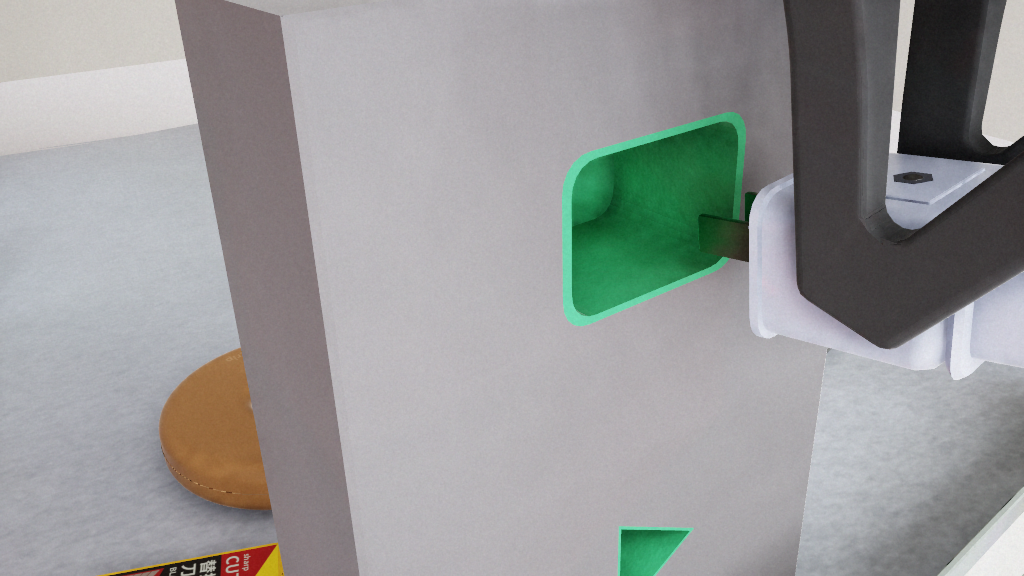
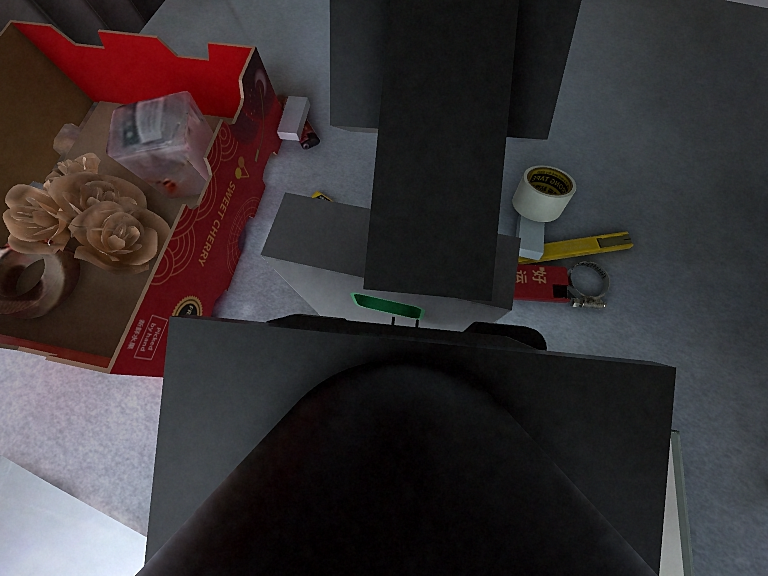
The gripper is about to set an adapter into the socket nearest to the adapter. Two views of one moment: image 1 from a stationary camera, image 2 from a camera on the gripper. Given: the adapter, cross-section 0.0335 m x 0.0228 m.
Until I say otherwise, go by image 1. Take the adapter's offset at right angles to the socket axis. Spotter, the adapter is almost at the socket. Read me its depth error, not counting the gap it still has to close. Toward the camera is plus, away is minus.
-11 mm

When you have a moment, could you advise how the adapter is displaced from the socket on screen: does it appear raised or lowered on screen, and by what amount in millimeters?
Raised, 3 mm

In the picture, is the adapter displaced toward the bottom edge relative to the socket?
No

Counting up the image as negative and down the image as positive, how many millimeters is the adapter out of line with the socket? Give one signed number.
-3 mm

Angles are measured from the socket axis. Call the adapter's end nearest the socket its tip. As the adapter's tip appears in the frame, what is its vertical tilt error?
Tip tilted down

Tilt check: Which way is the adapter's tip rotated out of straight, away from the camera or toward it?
The tip is rotated 3° toward the camera.

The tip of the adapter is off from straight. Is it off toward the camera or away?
toward
